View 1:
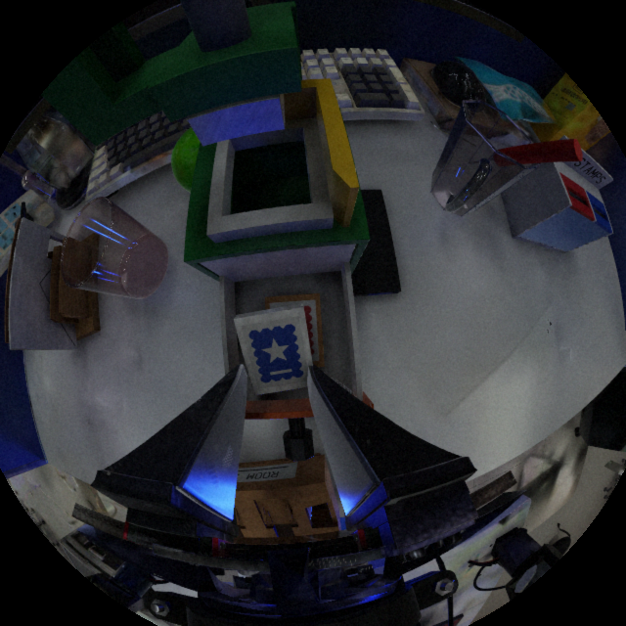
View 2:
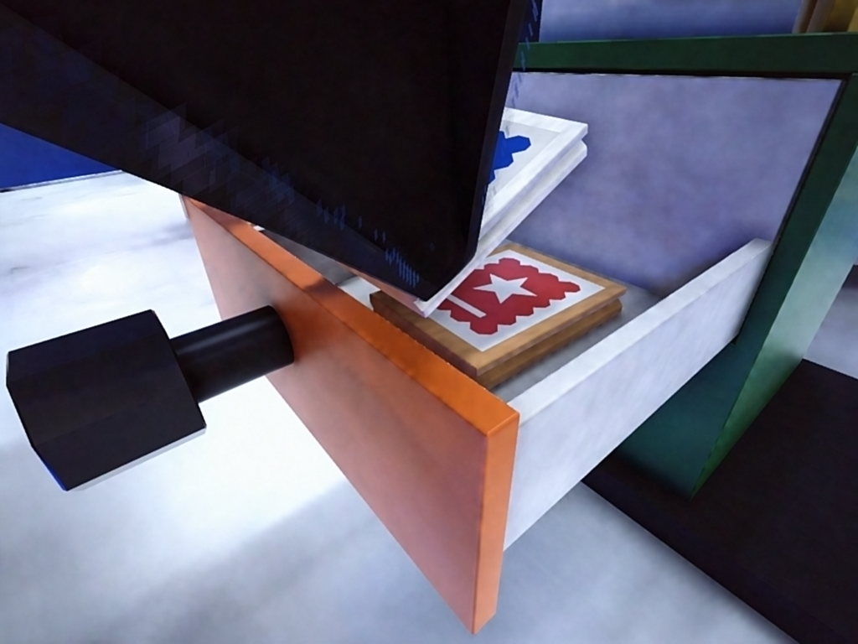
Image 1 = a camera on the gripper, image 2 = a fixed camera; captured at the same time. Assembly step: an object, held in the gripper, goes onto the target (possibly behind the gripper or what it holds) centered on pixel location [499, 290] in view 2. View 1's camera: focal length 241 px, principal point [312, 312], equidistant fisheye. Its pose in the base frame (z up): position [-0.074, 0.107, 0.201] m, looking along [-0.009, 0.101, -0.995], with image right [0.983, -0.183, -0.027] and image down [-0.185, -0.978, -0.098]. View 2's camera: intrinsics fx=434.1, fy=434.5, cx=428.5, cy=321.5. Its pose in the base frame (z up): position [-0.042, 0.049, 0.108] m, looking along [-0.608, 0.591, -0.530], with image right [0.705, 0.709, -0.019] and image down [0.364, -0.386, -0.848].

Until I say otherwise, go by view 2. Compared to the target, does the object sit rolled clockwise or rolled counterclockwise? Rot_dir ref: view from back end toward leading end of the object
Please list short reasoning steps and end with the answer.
Across its leading end, its midline runs from [359, 277] to [513, 137]
Matched to the target, that would run from [352, 271] to [522, 140]
So it's rolled about 6° counterclockwise
Answer: Counterclockwise
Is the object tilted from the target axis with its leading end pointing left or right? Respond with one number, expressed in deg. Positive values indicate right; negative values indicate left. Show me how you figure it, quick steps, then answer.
Leading end at [442, 201]
10 mm back along its center line: [428, 152]
If it were straight, that would be at [442, 141]
The difference has a component of 12.1 px left
At about 6.1 px/mm, that's 12.1 / 6.1 = 2.0 mm
Its back end leans asin(2.0 / 10) = 12° that way, so its leading end points right
Answer: 12
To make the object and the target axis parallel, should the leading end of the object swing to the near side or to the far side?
Near side
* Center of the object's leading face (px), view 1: [277, 349]
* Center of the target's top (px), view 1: [294, 331]
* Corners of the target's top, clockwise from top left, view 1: [265, 296], [320, 293], [324, 367], [268, 369]
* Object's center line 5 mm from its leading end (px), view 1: [277, 354]
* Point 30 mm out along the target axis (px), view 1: [287, 330]
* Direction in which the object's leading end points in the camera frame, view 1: [-0.13, -0.30, 0.95]
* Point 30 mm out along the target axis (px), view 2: [511, 127]
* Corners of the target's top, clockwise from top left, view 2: [368, 293], [513, 242], [630, 288], [475, 370]
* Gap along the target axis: 18.0 mm
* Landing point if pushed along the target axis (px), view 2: [443, 291]
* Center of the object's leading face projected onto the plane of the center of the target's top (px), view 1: [282, 347]
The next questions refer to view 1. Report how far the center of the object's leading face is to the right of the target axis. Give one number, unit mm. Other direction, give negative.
-6.5
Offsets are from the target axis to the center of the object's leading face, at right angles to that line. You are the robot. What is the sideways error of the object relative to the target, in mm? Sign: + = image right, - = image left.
-6.5 mm
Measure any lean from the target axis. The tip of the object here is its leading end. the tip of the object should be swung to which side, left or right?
right
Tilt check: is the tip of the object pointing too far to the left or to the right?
left
